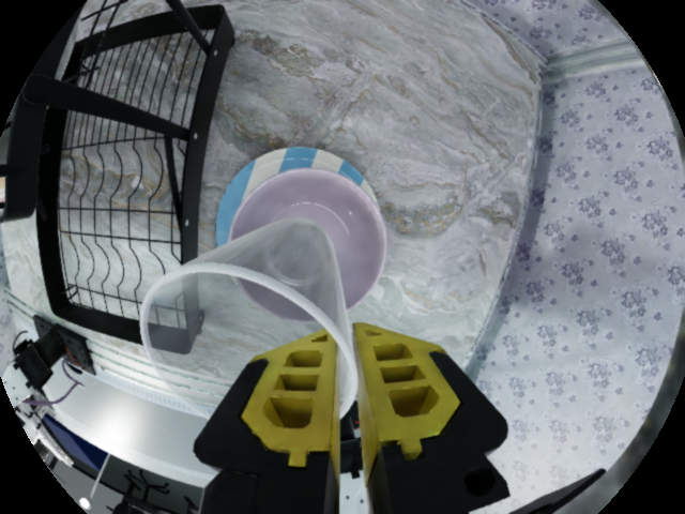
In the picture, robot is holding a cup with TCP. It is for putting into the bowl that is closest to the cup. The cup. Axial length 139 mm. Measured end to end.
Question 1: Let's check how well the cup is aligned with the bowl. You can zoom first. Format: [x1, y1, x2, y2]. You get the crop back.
[170, 120, 490, 440]
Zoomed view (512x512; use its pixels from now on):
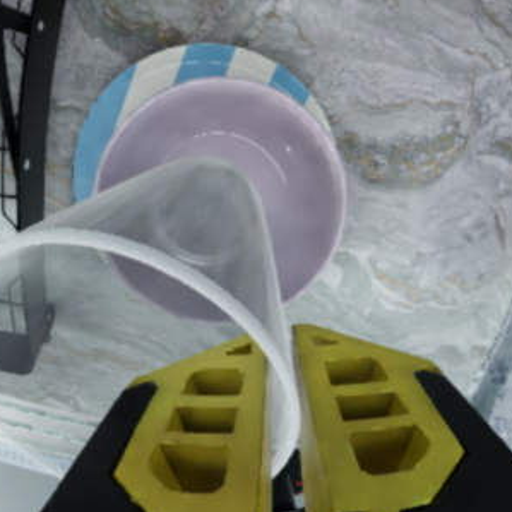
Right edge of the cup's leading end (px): (262, 212)
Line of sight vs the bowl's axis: 15°
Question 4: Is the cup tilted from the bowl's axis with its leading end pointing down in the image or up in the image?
Up
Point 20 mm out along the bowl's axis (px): (222, 221)
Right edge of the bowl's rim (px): (343, 206)
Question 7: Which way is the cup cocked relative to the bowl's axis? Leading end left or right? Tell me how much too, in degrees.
Right, 9°
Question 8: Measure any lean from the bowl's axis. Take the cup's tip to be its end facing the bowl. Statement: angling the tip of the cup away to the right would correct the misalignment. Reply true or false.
false
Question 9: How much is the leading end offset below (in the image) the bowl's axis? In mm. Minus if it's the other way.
-6.0
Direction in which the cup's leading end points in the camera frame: [0.00, -0.33, 0.94]
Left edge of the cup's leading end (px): (148, 211)
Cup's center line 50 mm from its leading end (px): (184, 250)
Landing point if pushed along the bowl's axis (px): (204, 201)
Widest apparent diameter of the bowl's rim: 246 px
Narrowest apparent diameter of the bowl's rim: 237 px
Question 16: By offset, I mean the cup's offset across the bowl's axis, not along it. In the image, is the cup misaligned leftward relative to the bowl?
Yes
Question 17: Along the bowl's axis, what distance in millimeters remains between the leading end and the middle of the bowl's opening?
Can't tell exactly at this size: about 14 to 38 mm. A closer look would help.
